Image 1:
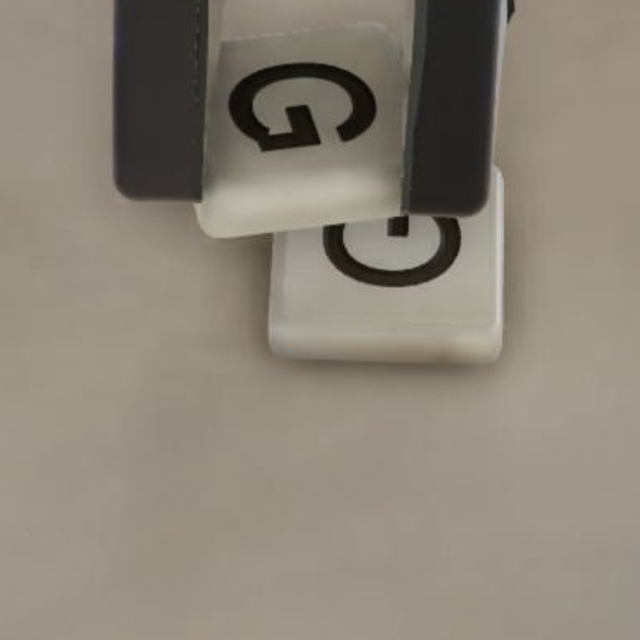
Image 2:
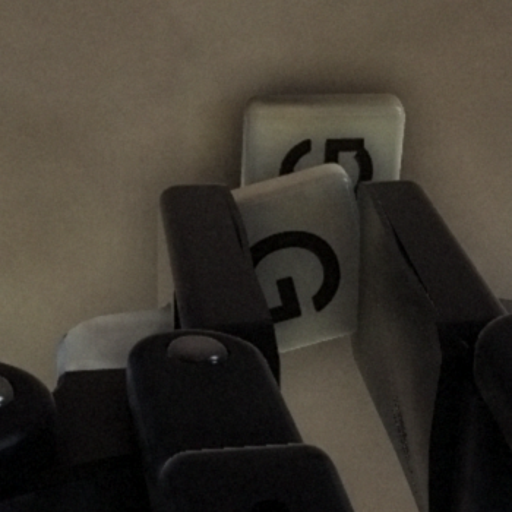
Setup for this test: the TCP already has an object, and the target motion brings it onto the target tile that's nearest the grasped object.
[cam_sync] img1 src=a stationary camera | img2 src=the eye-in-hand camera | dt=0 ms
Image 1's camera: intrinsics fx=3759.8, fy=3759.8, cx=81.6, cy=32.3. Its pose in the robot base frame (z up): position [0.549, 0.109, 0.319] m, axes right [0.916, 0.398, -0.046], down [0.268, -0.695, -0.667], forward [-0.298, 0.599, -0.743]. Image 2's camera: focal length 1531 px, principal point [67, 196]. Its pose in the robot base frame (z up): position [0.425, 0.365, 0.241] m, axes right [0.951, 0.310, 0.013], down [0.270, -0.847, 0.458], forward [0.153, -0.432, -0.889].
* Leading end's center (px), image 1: [297, 150]
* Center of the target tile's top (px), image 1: [387, 241]
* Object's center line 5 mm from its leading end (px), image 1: [299, 102]
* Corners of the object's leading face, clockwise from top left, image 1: [157, 90], [386, 62], [443, 212], [204, 242]
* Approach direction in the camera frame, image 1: [0.05, 0.67, 0.74]
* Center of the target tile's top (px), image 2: [323, 178]
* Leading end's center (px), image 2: [278, 257]
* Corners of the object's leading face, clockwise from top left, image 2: [177, 204], [341, 158], [377, 310], [218, 353]
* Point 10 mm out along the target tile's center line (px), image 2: [337, 216]
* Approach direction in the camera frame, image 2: [-0.01, -0.46, 0.89]
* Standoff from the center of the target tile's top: 15 mm
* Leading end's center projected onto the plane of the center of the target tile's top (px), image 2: [262, 199]
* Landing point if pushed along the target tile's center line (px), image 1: [298, 263]

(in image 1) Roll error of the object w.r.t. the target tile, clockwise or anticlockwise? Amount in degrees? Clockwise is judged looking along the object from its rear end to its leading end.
Anticlockwise, 15°

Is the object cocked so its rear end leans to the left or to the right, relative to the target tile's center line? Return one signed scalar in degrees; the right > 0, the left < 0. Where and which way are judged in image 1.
+1

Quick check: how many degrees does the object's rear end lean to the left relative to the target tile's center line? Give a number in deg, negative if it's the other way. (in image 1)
-1

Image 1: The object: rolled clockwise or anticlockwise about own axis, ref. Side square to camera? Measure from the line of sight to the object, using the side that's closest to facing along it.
Anticlockwise

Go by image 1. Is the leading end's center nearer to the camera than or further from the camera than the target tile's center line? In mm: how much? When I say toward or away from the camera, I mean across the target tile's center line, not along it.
Nearer, 2 mm

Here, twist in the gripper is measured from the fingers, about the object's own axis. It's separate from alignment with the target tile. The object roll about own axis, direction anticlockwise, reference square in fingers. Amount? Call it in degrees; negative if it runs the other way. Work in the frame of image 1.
+14

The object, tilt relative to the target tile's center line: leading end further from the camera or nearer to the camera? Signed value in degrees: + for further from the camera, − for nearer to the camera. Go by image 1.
-10

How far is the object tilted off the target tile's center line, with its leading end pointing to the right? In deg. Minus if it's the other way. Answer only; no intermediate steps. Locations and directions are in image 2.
-4

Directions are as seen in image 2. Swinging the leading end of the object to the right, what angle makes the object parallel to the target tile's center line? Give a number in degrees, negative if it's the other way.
+4
